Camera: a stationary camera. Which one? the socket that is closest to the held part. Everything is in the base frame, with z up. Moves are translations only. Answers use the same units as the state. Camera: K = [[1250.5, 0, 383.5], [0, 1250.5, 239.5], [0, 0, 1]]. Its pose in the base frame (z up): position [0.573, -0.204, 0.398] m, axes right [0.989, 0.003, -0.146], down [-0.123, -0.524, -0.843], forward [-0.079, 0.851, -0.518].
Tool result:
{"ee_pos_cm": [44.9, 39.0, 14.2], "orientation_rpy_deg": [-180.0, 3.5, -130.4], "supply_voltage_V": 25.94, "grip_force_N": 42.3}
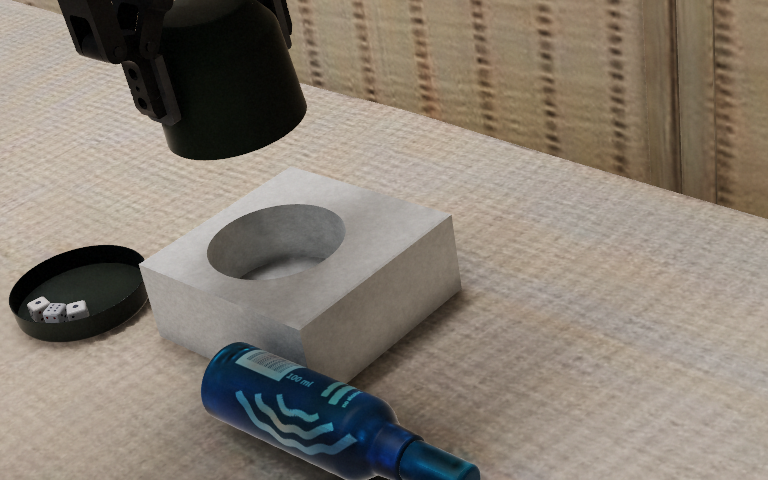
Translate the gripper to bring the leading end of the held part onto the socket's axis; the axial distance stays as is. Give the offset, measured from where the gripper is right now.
[0.8, -0.8, 0.0]
